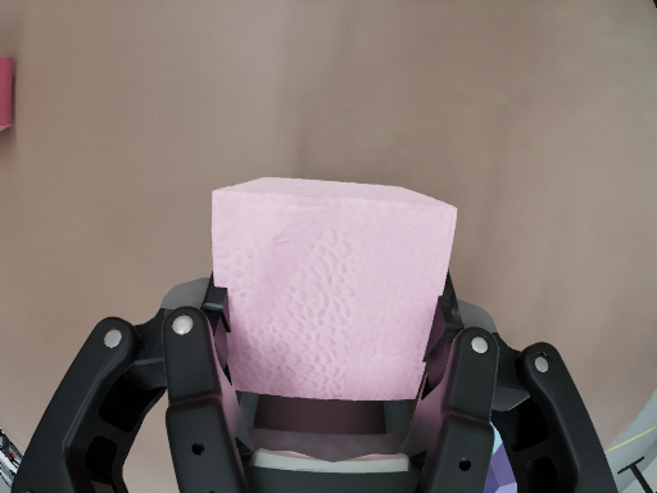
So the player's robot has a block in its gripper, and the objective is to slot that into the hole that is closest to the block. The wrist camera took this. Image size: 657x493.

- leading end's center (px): (321, 346)
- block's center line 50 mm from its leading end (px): (330, 217)
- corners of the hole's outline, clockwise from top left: (264, 305), (391, 314), (411, 434), (234, 424)
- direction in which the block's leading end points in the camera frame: [-0.07, 0.96, 0.26]
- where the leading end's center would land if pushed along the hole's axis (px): (320, 360)
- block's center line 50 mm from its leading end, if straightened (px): (333, 233)

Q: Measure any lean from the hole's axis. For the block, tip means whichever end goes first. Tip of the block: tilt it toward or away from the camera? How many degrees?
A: Away, 16°

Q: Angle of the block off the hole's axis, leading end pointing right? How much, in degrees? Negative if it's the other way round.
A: 2
